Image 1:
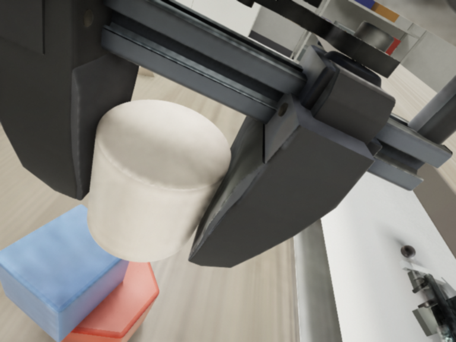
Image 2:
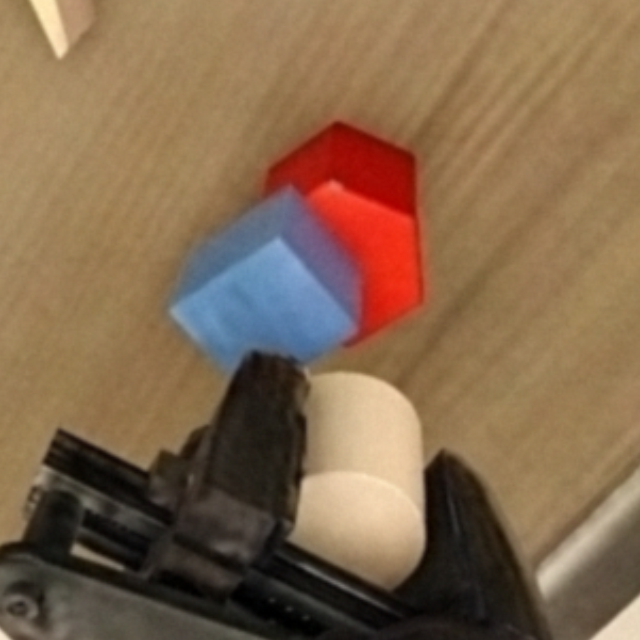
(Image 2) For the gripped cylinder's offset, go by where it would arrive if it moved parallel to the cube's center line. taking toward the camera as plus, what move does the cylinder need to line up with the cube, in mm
+5.6 mm
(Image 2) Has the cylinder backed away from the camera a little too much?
Yes
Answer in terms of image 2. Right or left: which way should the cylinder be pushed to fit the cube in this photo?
It should be pushed to the left.
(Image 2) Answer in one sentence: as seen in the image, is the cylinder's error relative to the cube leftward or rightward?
Its error is rightward.
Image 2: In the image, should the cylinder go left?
Yes
